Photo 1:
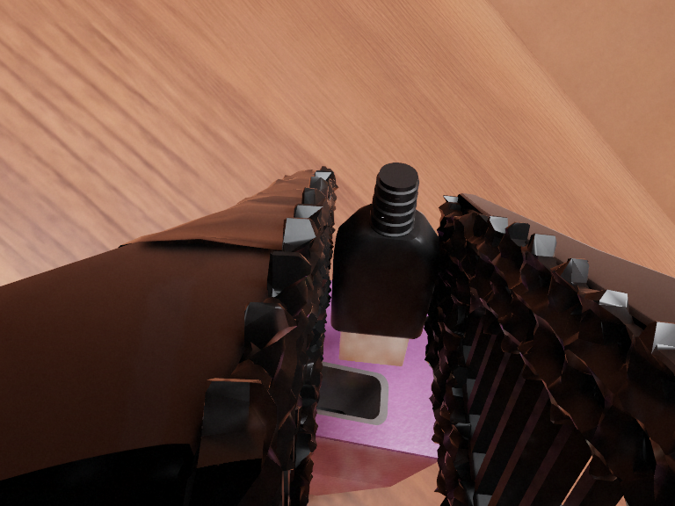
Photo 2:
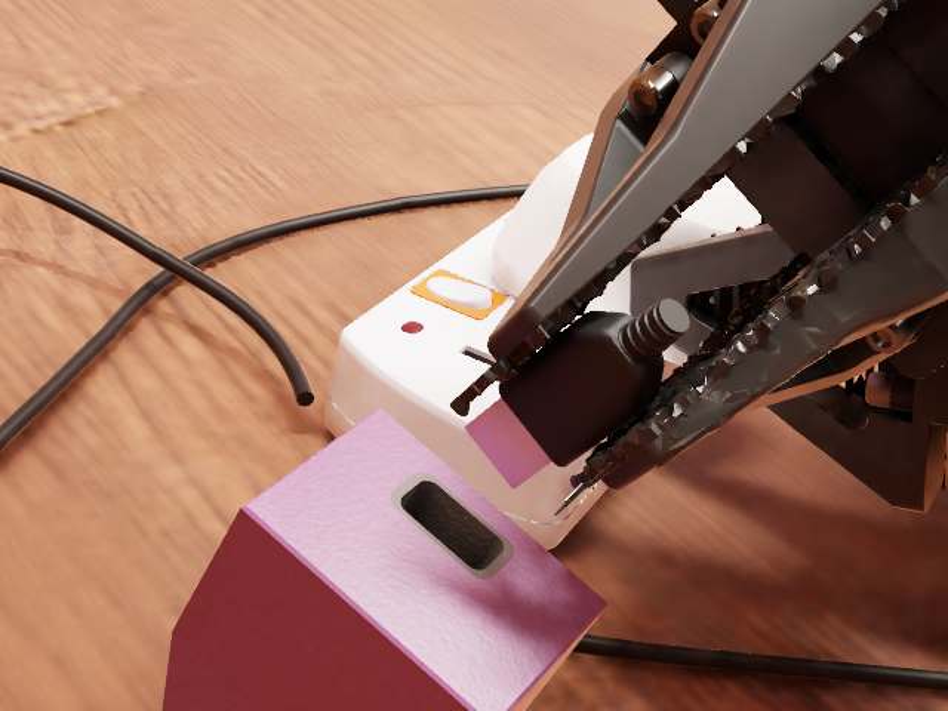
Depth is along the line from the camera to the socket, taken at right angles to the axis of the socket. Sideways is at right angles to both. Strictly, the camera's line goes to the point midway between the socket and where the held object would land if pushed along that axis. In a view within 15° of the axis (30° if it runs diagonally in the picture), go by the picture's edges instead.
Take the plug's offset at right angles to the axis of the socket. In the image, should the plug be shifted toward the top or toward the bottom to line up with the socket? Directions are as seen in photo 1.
Toward the bottom
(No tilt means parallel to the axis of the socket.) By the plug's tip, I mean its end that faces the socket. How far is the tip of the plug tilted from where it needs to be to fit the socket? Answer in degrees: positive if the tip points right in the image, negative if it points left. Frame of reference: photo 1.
+13°
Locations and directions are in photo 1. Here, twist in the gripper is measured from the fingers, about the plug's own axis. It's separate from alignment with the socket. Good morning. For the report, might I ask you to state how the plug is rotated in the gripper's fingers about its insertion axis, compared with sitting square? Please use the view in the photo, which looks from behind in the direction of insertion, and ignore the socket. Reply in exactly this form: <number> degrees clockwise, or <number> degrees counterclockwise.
2 degrees clockwise
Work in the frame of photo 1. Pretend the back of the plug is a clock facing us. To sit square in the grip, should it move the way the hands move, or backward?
It should move backward, 2°.
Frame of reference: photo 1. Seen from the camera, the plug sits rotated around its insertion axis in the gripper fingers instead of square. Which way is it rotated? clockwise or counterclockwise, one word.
clockwise
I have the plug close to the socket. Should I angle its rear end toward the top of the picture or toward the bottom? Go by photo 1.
Bottom
